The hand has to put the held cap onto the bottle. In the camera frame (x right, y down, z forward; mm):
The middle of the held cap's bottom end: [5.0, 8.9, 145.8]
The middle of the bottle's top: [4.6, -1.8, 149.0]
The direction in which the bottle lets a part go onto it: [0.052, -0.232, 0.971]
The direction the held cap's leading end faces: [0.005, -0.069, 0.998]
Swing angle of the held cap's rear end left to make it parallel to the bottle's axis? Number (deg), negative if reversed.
3

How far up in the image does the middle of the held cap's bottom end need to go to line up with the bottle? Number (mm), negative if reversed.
9.6

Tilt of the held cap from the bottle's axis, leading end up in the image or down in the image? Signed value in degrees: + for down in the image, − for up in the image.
9

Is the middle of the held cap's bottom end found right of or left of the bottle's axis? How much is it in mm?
Right, 0.7 mm
